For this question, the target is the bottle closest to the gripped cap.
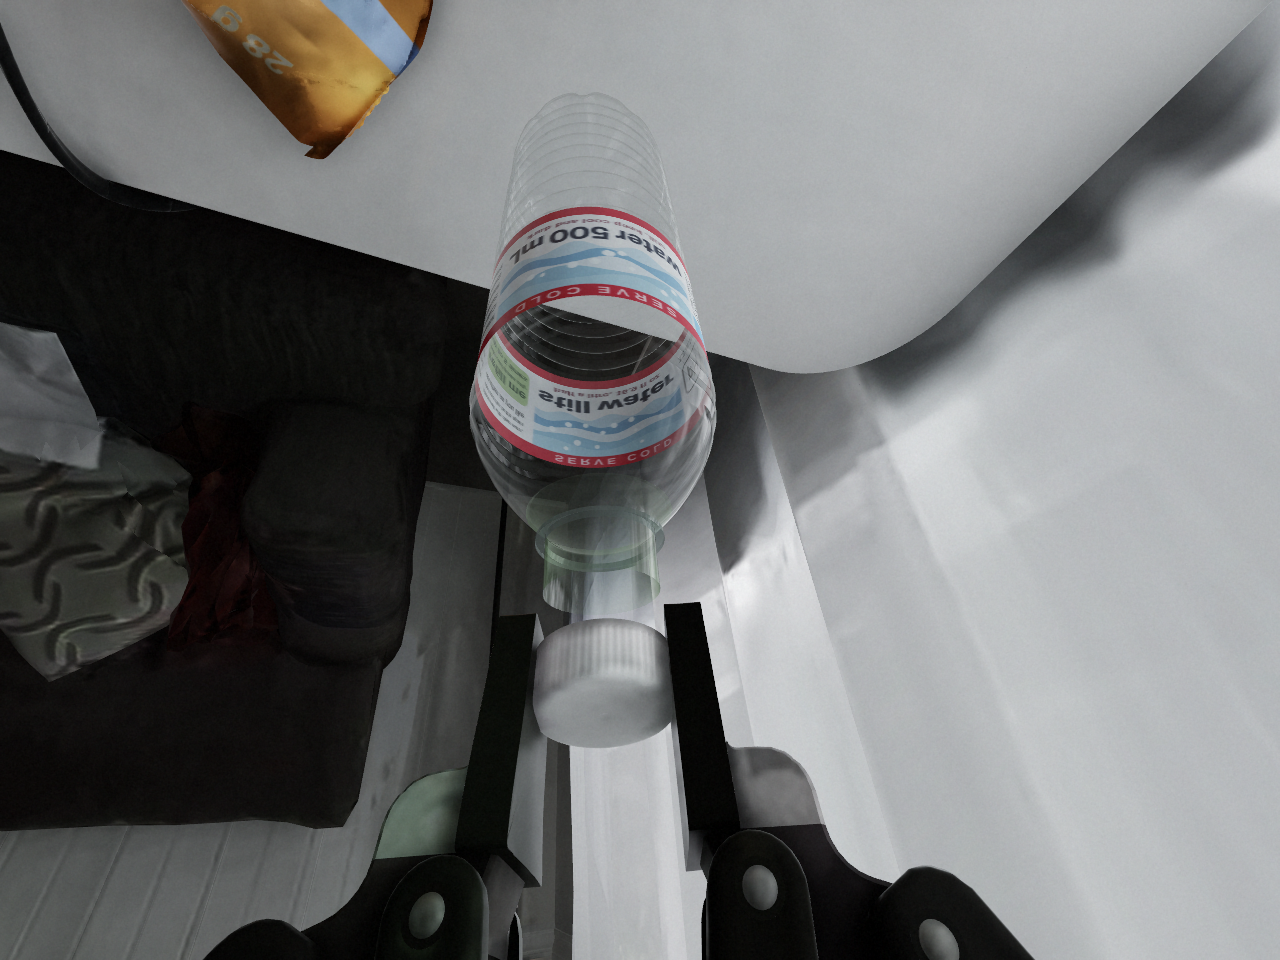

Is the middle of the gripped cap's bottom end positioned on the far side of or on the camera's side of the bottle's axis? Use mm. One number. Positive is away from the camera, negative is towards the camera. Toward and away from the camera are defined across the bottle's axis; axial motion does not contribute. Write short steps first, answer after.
Leading end at (604, 660), bottle at (600, 545)
Gap along the axis ≈ 23.2 mm
Pushed straight on, it lands at (600, 554)
Its miss has a component of 8.9 px away from the camera
Scale that way ≈ 2.11 px/mm
Offset = 8.9 / 2.11 = 4.2 mm
Answer: 4.2
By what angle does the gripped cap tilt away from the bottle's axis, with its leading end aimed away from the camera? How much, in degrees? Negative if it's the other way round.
16
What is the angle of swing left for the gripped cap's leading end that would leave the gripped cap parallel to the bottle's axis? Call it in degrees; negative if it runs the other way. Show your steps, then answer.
Leading end at (604, 660)
10 mm back along its center line: (604, 710)
If it were straight, that would be at (606, 716)
The difference has a component of 1.1 px left
At about 5.5 px/mm, that's 1.1 / 5.5 = 0.2 mm
Its rear end leans asin(0.2 / 10) = 1° that way, so its leading end points right
Answer: 1
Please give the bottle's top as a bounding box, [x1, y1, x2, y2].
[534, 511, 664, 573]
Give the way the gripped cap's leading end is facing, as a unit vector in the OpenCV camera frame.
[-0.07, -0.62, 0.78]
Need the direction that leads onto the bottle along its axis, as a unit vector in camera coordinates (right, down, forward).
[-0.08, -0.81, 0.58]
